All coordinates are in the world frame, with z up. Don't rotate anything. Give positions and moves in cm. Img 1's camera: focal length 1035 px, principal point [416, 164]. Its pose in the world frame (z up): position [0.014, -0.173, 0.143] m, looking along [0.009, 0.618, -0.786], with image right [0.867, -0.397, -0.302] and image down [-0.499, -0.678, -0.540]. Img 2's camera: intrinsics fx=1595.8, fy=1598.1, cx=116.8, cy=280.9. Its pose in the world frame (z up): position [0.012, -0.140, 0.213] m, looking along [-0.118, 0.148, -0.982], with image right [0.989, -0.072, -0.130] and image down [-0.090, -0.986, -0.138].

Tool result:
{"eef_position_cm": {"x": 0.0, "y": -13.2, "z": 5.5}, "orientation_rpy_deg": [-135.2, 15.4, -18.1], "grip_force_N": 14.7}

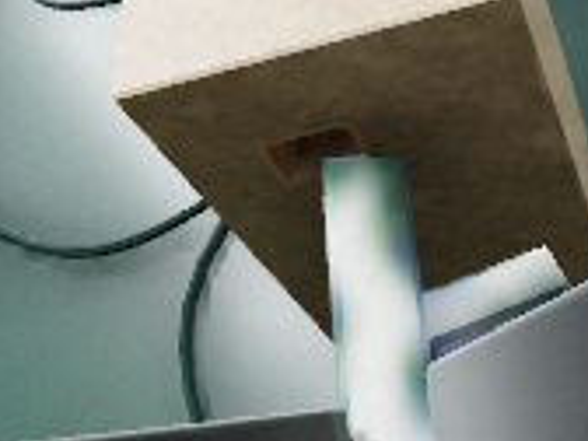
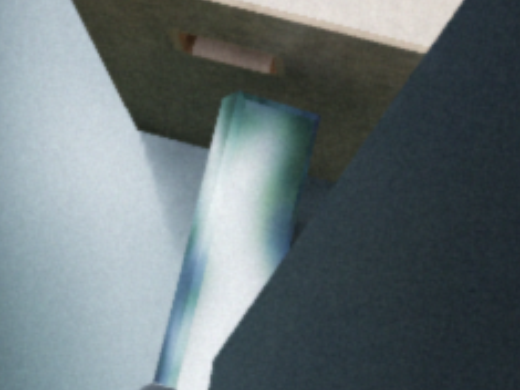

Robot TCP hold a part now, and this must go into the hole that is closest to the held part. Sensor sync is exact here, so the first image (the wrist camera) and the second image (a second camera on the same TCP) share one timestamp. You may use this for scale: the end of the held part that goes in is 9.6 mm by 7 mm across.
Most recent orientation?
[-135.2, 15.4, -18.1]
